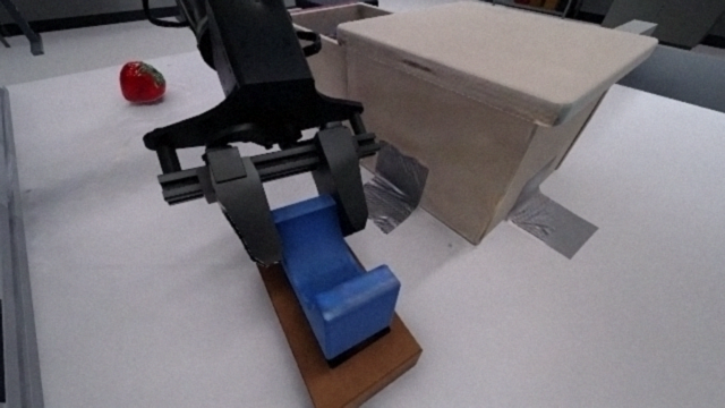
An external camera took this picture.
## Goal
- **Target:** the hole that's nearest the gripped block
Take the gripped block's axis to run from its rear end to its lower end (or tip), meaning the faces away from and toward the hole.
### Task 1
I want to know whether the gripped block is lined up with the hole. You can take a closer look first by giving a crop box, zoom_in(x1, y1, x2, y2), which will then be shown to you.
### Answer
zoom_in(170, 110, 450, 390)
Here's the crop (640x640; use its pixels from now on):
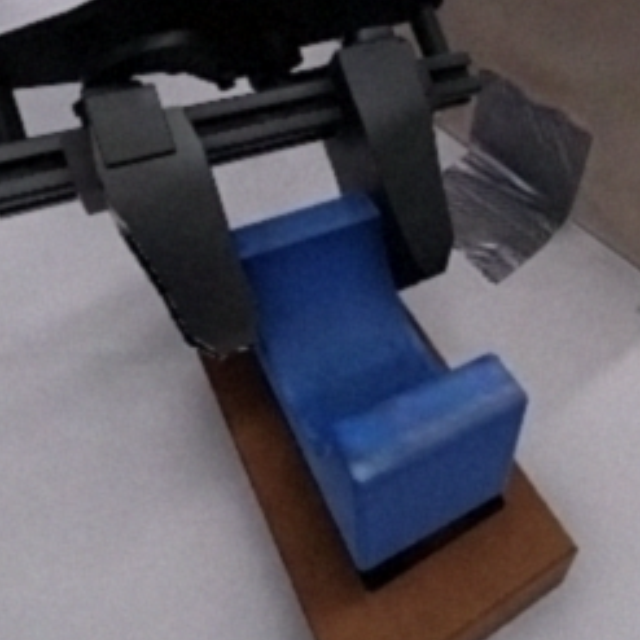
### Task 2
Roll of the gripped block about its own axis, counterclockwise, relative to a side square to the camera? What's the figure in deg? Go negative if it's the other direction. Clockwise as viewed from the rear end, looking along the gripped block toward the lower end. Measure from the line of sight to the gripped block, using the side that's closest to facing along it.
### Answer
25
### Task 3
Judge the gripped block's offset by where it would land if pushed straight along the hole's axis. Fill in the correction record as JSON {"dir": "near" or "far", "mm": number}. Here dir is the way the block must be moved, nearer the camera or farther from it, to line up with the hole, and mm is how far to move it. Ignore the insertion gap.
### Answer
{"dir": "far", "mm": 2.3}
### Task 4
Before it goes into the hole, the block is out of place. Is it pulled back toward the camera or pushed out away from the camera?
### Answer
Pulled back
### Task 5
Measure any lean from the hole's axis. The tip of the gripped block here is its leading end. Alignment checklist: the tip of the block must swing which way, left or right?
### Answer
right
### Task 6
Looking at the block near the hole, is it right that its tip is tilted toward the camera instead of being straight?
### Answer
Yes
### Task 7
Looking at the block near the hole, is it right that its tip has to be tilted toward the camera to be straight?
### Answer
No
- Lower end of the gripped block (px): (362, 401)
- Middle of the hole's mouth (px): (367, 418)
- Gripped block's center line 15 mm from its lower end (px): (360, 354)
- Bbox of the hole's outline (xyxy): [249, 293, 507, 595]
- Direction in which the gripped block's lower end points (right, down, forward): [-0.06, 0.77, 0.63]
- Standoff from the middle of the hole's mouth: 11.7 mm
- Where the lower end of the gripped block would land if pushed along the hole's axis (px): (365, 428)
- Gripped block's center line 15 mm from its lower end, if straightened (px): (357, 360)
